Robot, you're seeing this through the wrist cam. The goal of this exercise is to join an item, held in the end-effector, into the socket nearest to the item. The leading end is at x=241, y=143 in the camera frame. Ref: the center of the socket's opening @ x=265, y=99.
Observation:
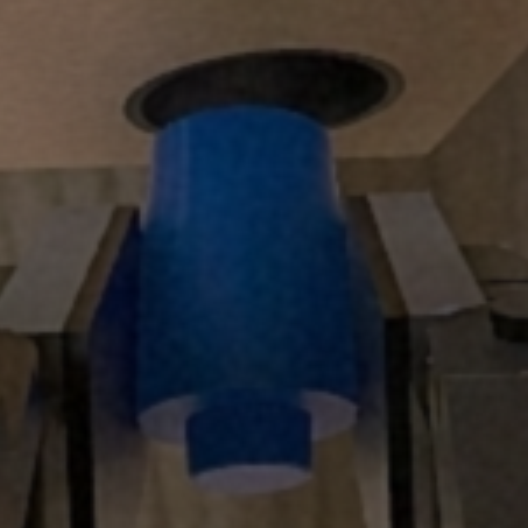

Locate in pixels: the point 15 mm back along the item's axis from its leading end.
x=246, y=312
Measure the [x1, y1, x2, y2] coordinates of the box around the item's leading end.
[151, 104, 331, 178]
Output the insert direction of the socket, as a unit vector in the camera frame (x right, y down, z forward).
[-0.11, -0.91, 0.40]
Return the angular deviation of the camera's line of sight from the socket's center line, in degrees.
71 deg
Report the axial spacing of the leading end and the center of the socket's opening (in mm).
2.7 mm
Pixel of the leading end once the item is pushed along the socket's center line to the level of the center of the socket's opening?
x=239, y=113
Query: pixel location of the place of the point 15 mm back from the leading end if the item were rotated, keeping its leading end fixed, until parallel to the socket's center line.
x=257, y=318
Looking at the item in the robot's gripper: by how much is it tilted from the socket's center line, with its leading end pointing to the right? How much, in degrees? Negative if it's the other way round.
3
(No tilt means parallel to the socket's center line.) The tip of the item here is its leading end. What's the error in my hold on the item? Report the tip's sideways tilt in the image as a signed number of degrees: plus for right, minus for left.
3°
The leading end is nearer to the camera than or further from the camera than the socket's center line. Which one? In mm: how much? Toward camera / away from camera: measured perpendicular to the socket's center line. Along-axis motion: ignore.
further, 3.0 mm
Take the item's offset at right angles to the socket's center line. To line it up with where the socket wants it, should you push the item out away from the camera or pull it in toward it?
Pull in
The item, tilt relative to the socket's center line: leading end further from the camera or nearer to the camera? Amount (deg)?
further, 7 deg
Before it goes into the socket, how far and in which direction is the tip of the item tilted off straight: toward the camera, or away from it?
7° away from the camera
